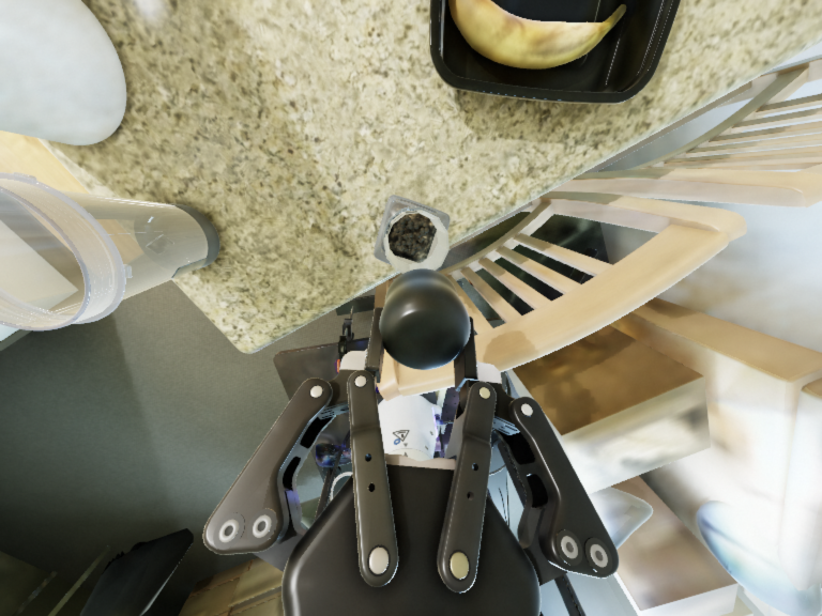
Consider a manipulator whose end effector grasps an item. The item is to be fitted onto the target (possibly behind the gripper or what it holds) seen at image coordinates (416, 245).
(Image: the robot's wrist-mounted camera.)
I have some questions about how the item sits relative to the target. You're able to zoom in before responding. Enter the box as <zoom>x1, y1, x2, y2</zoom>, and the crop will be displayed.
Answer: <zoom>290, 120, 580, 410</zoom>
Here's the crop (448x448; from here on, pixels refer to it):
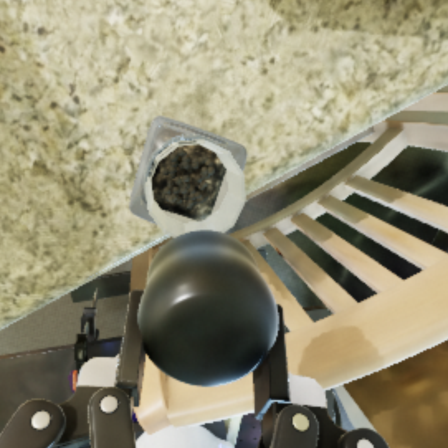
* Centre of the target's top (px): (195, 193)
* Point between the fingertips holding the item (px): (204, 305)
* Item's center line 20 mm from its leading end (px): (206, 309)
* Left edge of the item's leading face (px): (147, 282)
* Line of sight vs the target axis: 9°
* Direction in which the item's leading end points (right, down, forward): [-0.02, -0.51, 0.86]
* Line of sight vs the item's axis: 30°
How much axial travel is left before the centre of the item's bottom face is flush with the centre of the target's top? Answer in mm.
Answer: Hard to tell from nearly end-on: roughly 3 to 20 mm. A side view would settle it.
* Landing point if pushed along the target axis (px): (201, 276)
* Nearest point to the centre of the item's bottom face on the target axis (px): (197, 196)
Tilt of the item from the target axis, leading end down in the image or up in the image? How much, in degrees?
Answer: 9° up
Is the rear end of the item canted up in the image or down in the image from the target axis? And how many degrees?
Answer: 9° down
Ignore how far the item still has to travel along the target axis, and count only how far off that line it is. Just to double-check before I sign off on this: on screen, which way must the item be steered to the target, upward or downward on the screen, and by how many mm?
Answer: Upward, 35.0 mm
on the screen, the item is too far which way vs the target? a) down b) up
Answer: a
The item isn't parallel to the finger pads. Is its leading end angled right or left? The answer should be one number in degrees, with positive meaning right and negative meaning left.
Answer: -2
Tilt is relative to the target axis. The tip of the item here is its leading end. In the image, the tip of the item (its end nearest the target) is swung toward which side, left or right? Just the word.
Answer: right
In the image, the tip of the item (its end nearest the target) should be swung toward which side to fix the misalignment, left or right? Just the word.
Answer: left
